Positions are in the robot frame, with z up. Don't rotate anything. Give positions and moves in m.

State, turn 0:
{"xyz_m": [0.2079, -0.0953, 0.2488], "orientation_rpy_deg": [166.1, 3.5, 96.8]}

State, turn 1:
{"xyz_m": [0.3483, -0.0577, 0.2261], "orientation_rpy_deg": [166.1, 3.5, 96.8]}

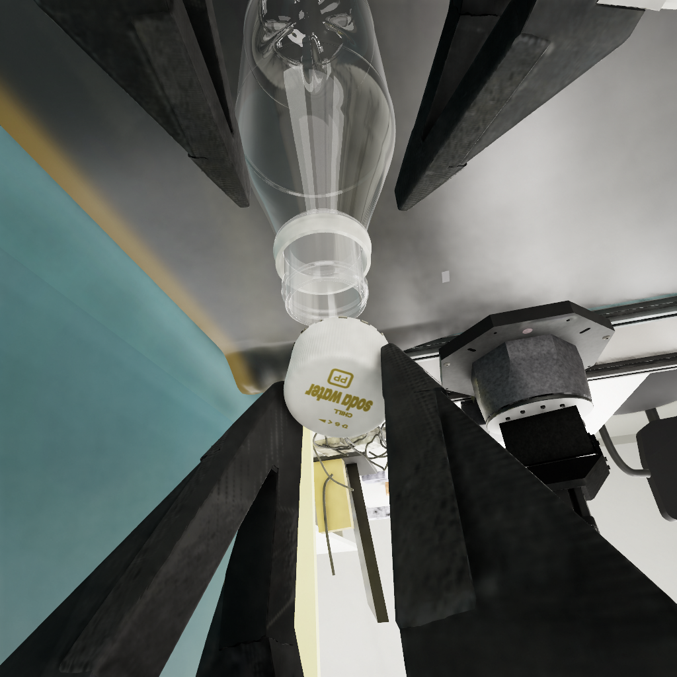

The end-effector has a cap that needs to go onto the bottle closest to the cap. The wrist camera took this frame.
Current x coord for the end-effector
0.3483
